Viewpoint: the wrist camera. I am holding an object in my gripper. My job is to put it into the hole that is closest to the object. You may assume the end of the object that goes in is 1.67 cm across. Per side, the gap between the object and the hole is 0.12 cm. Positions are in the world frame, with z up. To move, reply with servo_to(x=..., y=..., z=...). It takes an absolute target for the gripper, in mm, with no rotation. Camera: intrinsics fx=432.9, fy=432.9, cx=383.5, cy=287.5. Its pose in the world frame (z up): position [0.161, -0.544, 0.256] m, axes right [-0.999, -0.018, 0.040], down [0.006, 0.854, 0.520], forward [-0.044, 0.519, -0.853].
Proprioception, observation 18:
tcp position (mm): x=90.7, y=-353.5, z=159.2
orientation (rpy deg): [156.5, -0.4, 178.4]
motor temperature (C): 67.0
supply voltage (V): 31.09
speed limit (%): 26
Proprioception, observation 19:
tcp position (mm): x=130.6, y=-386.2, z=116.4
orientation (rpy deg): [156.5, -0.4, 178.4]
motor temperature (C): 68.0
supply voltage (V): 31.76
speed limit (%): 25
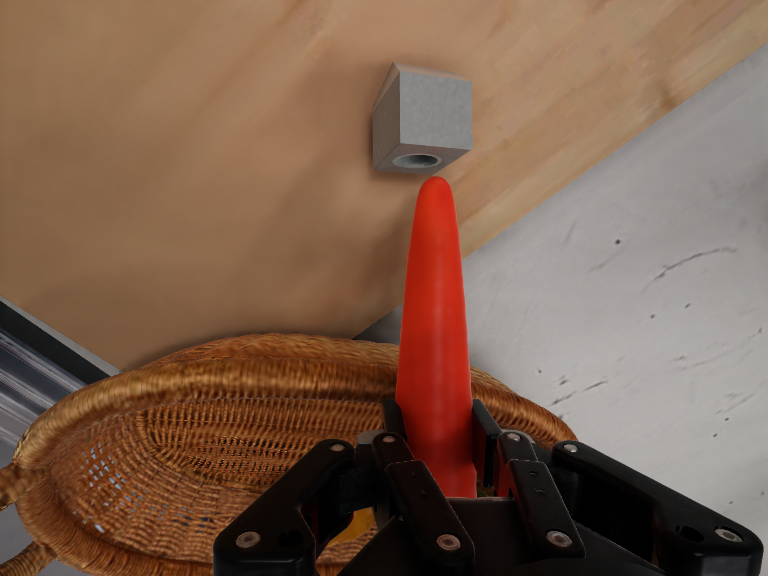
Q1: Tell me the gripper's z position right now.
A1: 116.4 mm
